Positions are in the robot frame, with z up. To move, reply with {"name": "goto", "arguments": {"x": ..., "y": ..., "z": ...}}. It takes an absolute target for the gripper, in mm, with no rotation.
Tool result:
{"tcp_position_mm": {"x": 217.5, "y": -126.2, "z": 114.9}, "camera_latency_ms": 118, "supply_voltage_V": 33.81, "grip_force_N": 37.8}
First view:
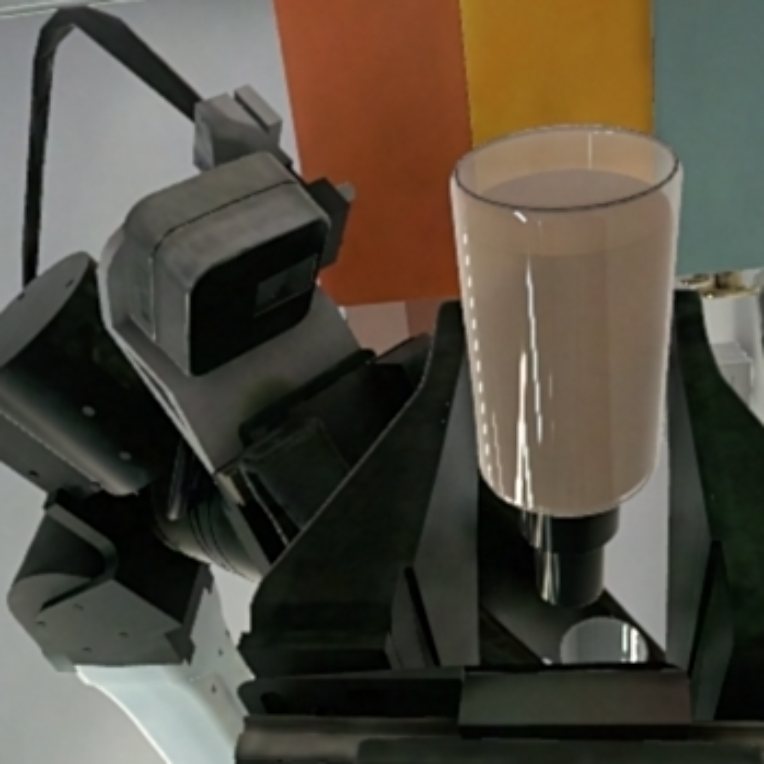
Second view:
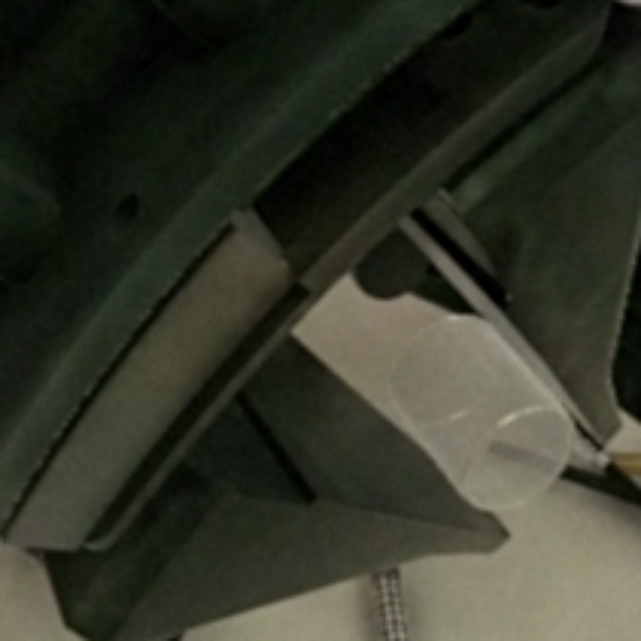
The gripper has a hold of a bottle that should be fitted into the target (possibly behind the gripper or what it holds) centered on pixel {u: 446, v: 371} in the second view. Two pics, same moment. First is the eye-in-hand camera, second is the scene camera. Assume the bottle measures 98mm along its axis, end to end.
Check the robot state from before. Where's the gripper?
{"x": 217.5, "y": -126.2, "z": 114.9}
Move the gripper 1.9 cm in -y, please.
{"name": "goto", "arguments": {"x": 217.5, "y": -145.2, "z": 114.9}}
